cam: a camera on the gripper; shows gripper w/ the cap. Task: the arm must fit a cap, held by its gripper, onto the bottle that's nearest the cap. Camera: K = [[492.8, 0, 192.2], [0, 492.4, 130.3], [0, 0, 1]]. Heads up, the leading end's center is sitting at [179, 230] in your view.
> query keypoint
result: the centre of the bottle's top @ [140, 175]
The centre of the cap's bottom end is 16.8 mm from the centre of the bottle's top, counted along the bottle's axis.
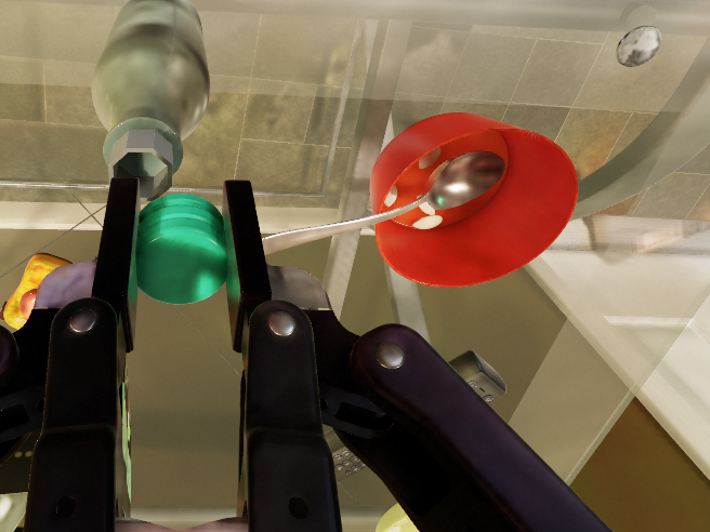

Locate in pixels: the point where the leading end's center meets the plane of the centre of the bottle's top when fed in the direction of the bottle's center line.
[179, 195]
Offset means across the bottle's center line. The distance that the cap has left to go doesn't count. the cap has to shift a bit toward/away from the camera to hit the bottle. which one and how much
toward, 6.3 mm
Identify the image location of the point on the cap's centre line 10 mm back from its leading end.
[180, 255]
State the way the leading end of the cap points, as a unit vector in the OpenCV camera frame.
[-0.05, -0.47, 0.88]
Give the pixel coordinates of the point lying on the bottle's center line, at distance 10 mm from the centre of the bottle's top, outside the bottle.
[137, 195]
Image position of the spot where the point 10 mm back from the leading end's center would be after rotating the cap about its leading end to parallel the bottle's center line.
[179, 255]
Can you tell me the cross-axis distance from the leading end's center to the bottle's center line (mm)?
13.6
